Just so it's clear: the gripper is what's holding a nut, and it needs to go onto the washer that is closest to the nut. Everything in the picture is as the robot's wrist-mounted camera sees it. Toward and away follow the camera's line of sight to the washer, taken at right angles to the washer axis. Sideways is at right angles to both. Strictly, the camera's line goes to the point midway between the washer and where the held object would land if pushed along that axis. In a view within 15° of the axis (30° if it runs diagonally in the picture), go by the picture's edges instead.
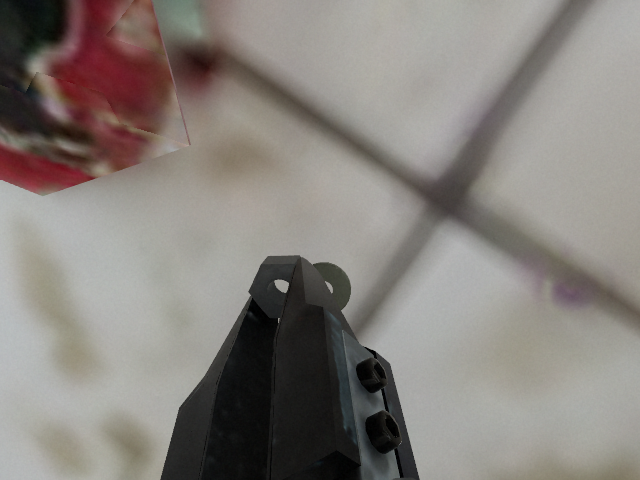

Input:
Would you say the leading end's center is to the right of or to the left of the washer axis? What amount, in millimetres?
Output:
10 mm left
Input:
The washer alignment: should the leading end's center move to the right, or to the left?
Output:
right
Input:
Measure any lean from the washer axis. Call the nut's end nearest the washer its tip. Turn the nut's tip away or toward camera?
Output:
away
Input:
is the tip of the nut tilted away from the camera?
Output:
no
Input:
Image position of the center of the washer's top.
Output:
[323, 290]
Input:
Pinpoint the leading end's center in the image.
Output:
[287, 280]
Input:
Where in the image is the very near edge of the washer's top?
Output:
[337, 267]
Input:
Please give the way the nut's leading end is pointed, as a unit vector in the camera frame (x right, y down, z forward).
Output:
[0.16, -0.30, 0.94]
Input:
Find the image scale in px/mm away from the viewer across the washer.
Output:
3.3
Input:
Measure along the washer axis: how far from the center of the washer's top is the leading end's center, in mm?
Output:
10 mm
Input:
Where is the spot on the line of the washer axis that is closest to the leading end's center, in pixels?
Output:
[319, 299]
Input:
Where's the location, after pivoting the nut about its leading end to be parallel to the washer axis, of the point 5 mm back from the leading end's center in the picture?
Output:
[283, 285]
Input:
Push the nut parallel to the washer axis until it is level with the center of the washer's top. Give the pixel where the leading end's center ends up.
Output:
[293, 272]
